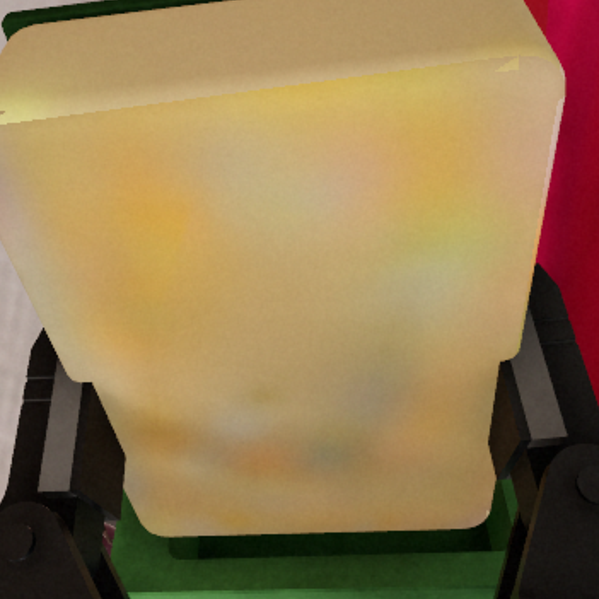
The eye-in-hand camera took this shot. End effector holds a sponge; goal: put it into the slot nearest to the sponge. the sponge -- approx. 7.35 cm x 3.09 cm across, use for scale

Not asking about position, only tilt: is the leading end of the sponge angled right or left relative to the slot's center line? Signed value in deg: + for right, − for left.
-0.5
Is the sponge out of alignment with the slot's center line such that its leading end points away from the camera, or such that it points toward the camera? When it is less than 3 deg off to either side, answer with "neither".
neither
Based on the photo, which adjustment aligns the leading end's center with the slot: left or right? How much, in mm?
right, 4.6 mm
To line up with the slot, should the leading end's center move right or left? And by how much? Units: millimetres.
right, 4.6 mm
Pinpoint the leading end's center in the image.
(310, 471)
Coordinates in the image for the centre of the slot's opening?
(332, 485)
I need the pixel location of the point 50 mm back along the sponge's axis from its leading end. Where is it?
(288, 327)
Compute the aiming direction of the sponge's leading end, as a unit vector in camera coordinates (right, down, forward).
[0.14, 0.73, 0.67]
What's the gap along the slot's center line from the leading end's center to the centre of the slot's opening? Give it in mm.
6.8 mm
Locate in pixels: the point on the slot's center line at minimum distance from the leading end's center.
(330, 469)
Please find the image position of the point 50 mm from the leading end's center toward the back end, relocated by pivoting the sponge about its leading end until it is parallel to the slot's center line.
(286, 325)
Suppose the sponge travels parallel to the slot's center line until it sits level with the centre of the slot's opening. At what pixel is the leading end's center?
(312, 487)
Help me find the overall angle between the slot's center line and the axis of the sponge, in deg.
0.7 deg
